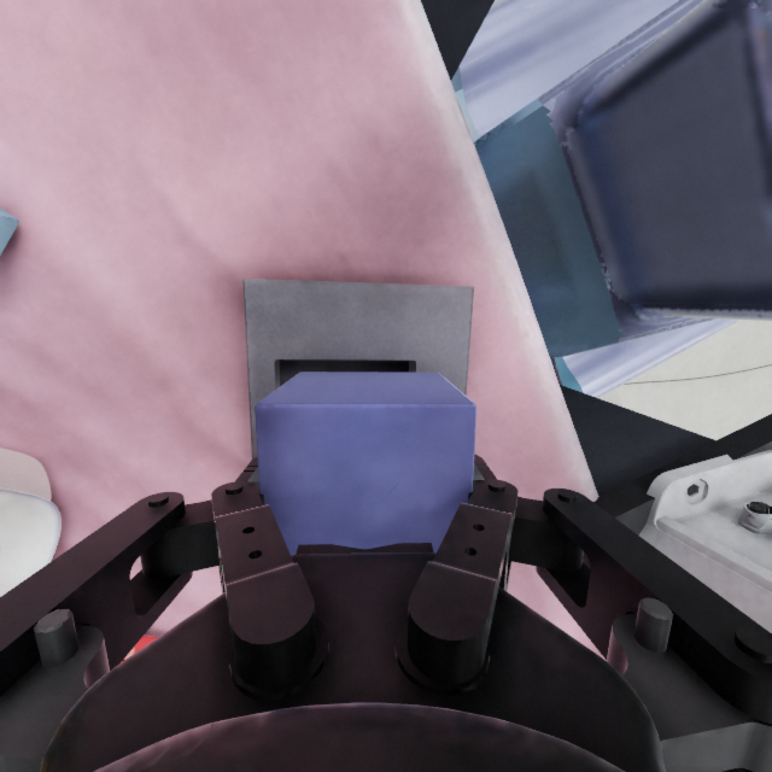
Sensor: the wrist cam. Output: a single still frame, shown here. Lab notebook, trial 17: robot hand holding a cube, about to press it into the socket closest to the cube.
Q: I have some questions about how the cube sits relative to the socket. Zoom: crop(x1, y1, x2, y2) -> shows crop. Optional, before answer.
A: crop(200, 280, 490, 570)
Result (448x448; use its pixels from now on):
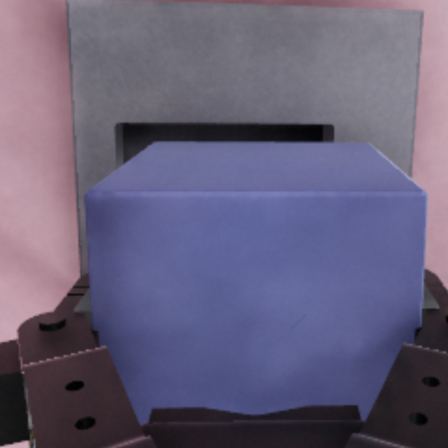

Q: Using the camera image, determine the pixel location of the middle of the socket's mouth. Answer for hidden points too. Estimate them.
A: (226, 234)

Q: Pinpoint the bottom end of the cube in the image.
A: (262, 252)

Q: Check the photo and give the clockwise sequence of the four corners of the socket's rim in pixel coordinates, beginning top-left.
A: (114, 122), (334, 124), (325, 331), (122, 340)

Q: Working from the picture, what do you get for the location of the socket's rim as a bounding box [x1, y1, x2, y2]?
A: [114, 122, 334, 340]

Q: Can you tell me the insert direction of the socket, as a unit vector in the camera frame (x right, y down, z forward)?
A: [-0.14, -0.21, 0.97]

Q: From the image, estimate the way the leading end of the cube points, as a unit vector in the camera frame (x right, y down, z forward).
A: [-0.03, -0.18, 0.98]

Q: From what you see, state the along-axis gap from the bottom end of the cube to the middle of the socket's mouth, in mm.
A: 6.3 mm

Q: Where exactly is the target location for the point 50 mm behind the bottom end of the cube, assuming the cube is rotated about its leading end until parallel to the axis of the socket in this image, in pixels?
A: (283, 329)

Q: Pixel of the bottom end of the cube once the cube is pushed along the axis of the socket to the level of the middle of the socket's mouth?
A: (260, 245)

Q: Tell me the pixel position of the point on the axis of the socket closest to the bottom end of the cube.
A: (227, 240)

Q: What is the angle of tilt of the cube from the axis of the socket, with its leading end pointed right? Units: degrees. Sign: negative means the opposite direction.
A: 6

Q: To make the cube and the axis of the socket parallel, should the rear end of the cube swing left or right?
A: Right

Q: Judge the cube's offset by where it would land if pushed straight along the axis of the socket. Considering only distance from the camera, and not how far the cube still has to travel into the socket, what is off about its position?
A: It is too far from the camera

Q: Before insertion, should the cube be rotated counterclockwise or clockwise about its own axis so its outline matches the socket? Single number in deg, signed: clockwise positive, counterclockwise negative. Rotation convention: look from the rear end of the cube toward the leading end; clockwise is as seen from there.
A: 1

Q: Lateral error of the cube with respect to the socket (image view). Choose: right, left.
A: Right

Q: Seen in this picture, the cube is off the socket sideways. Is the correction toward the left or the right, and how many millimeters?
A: Toward the left, 9.9 mm

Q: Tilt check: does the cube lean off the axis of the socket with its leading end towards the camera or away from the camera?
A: Away

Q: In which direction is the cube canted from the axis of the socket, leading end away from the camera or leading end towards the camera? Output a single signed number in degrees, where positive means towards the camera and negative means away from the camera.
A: -3

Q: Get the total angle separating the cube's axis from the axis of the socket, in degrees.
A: 7°
